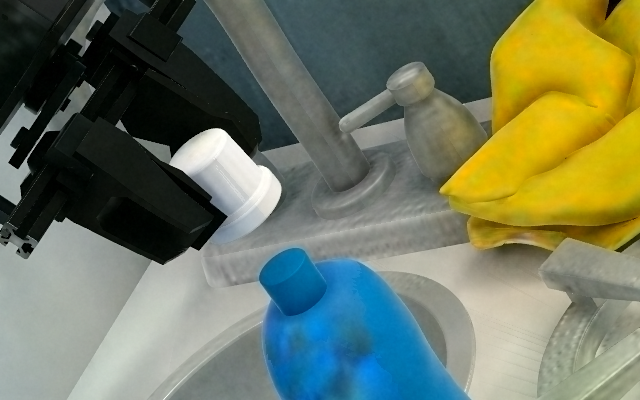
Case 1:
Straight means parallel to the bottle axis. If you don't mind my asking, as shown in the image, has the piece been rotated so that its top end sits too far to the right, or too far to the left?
Its top end sits 4.2° too far to the left.

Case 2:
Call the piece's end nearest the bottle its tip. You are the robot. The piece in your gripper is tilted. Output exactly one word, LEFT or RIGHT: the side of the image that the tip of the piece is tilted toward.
RIGHT
